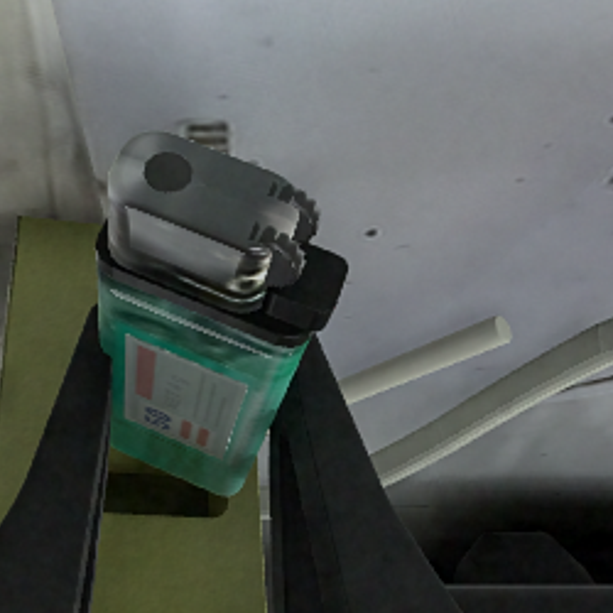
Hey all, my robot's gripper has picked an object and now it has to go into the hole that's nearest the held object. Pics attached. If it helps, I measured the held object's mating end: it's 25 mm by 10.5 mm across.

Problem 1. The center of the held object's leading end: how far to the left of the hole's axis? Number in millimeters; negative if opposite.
0

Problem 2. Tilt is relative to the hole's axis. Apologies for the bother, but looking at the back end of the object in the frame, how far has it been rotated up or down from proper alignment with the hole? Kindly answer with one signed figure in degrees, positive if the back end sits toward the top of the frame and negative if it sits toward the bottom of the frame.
-2.2°

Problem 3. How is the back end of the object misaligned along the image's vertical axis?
Tilted down

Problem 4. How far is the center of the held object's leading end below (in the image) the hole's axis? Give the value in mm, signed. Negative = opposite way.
-2

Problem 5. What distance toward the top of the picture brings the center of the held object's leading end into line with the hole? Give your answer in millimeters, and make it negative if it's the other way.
-2

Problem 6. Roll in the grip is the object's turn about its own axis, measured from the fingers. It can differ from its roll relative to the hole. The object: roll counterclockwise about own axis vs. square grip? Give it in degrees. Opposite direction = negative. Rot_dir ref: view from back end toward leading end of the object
-21.5

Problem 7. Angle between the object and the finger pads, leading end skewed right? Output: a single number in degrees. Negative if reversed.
0.4

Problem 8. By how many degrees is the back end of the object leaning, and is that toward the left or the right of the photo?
9.0°, toward the left.

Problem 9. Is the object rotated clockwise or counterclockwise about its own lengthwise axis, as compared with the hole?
clockwise
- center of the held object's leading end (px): (178, 444)
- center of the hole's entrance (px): (157, 481)
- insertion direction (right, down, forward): [-0.22, 0.56, 0.80]
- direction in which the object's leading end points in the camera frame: [-0.07, 0.54, 0.84]
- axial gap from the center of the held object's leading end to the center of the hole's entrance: 15 mm
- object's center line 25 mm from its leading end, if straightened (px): (214, 388)
